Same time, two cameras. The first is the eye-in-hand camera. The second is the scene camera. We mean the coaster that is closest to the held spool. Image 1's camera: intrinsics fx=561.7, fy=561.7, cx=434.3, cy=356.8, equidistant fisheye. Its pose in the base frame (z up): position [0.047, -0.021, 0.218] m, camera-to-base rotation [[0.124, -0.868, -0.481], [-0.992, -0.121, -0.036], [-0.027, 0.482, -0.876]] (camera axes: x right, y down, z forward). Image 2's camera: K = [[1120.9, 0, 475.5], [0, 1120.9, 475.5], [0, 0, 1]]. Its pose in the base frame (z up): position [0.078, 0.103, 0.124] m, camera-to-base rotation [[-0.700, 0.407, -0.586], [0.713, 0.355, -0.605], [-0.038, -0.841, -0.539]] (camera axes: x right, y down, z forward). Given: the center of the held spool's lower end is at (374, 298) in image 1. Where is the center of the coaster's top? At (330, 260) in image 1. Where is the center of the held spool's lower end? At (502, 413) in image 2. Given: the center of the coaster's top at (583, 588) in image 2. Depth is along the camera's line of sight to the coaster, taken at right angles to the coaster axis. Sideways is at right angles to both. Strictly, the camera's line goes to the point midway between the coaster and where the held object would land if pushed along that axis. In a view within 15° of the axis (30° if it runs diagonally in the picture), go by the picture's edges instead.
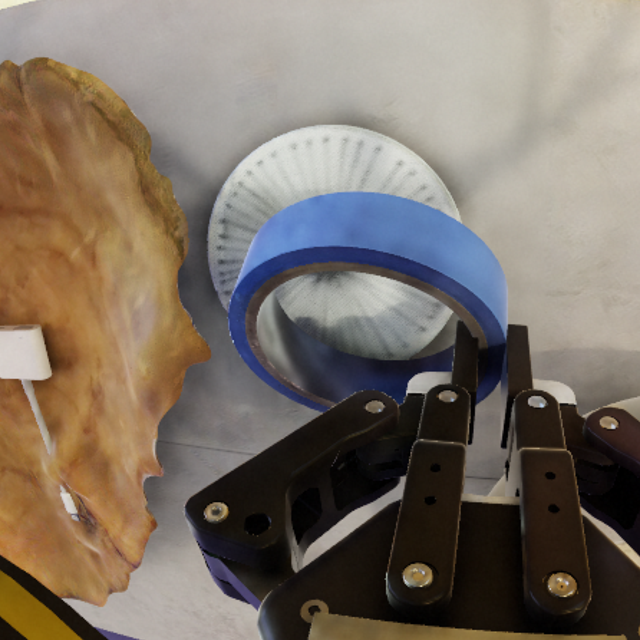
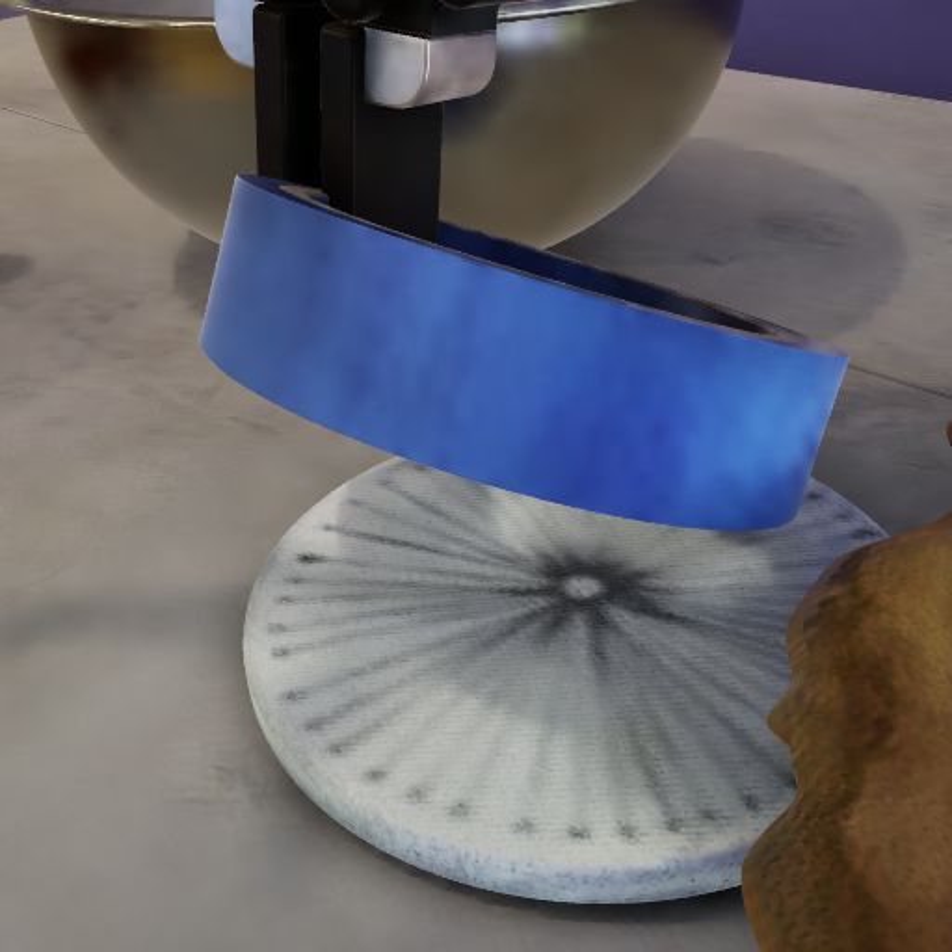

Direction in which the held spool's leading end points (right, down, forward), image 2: [-0.27, 0.93, 0.24]
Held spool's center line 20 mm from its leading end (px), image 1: (364, 343)
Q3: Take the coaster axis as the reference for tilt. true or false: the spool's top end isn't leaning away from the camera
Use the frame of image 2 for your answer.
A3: false
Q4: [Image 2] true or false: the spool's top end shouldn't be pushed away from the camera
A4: true
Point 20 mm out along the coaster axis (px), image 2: (585, 479)
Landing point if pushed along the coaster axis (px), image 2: (505, 526)
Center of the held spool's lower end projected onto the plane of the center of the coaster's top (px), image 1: (381, 276)
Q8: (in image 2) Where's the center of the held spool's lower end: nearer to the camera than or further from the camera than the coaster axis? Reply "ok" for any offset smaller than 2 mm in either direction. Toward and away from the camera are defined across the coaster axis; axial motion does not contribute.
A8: Further
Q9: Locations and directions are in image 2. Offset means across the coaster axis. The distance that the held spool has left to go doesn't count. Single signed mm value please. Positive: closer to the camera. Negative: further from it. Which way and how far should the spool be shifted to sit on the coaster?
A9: 16.4
